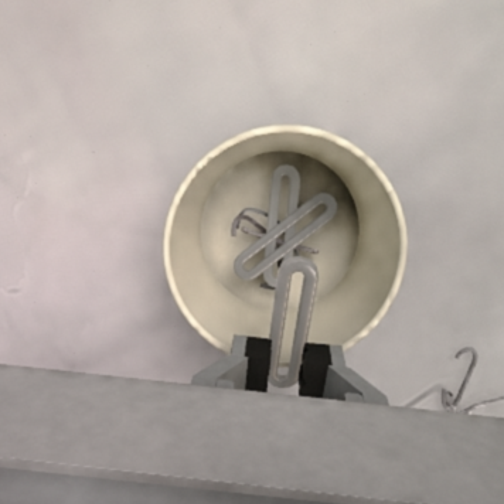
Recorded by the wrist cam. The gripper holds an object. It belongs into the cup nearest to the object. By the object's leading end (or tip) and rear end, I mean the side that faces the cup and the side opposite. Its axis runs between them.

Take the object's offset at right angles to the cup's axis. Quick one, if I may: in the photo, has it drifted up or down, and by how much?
Down, 24.0 mm

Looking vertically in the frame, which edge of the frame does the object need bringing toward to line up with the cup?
The top edge

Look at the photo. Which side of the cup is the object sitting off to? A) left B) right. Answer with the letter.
B

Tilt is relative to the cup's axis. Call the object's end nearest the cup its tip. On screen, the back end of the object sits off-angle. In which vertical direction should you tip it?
Up
